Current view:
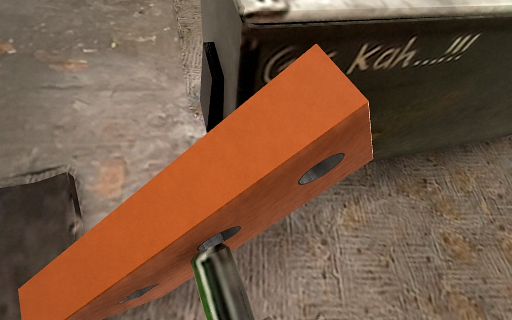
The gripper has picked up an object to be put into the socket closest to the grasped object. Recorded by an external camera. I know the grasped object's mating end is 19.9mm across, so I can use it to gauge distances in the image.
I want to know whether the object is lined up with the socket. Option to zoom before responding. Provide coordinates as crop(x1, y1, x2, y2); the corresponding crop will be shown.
crop(120, 190, 250, 320)
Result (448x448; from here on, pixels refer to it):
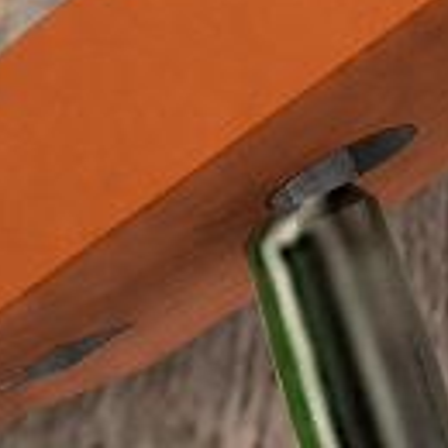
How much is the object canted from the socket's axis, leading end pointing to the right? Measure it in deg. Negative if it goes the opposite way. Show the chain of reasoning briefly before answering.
Leading end at (304, 200)
30 mm back along its center line: (377, 420)
If it were straight, that would be at (396, 416)
The difference has a component of 21.6 px to the left
At about 8.07 px/mm, that's 21.6 / 8.07 = 2.7 mm
Its tail end leans asin(2.7 / 30) = 5° that way, so its leading end points to the right
=> 5
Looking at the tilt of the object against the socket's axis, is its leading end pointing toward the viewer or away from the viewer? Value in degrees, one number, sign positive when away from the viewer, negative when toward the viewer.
-11
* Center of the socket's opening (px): (343, 167)
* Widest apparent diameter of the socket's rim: 158 px
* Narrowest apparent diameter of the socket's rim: 32 px
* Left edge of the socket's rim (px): (271, 204)
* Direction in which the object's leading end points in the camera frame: [-0.37, -0.90, 0.24]
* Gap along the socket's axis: 3.5 mm
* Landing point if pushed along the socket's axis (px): (294, 178)
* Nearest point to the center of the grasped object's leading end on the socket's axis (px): (353, 188)
